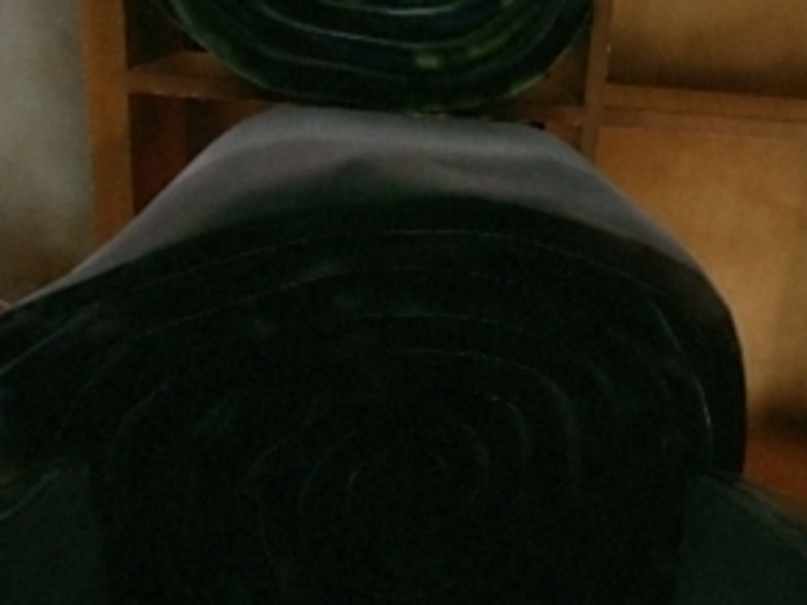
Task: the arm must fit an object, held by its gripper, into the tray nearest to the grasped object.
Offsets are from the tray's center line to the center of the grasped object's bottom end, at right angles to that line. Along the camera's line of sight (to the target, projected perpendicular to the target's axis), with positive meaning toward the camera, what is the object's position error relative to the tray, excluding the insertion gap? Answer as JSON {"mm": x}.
{"mm": 1.8}
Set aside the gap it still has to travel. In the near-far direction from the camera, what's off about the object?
It's too near the camera.
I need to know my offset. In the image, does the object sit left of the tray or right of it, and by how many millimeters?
Right of it, 7.9 mm
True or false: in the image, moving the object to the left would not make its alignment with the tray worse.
True
